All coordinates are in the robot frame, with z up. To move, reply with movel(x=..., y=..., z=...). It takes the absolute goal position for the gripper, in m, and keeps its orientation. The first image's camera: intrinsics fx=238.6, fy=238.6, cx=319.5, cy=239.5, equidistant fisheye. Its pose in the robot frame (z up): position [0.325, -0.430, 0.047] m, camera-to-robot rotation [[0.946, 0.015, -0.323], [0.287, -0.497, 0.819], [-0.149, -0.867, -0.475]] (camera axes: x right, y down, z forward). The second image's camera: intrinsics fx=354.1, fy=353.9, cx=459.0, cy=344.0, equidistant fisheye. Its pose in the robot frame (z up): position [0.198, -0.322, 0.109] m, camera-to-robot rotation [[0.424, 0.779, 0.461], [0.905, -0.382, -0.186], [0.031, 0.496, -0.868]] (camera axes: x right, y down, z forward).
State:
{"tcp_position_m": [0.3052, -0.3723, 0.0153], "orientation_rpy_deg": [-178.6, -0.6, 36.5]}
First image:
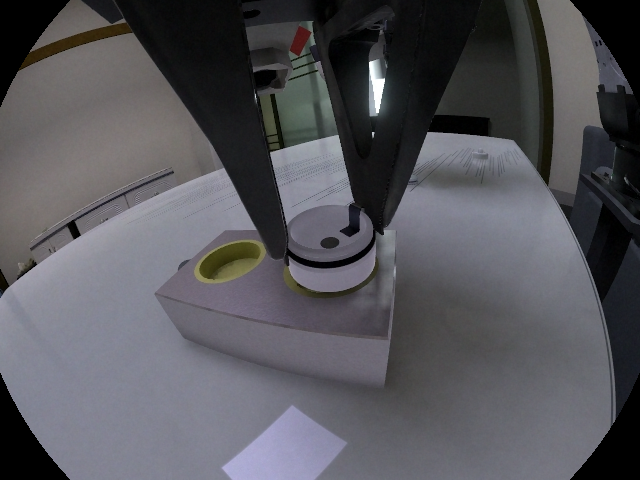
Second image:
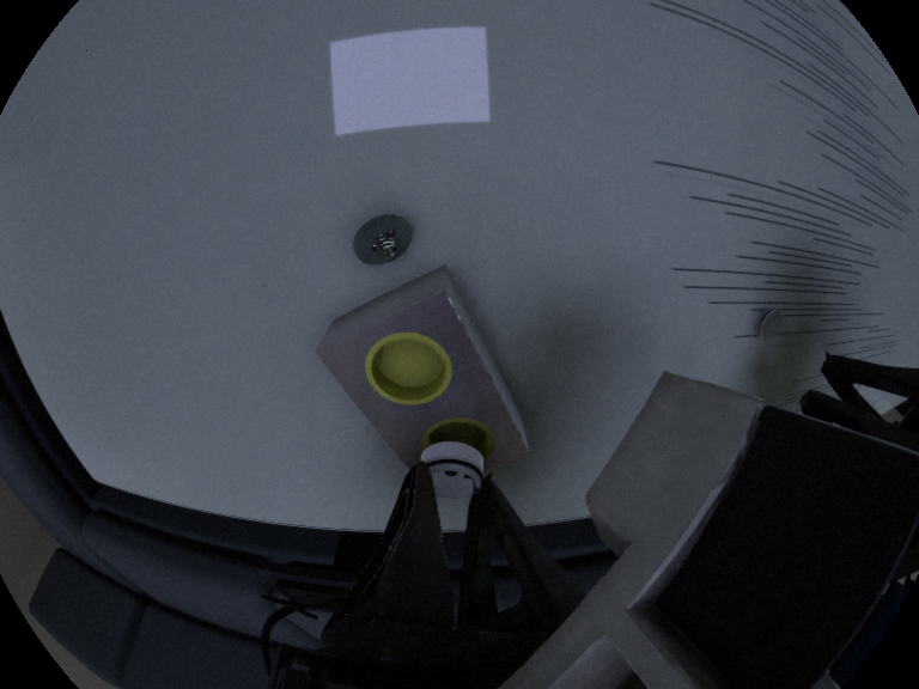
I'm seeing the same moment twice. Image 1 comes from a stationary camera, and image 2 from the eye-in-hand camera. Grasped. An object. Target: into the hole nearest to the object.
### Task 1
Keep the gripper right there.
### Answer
movel(x=0.3052, y=-0.3723, z=0.0153)
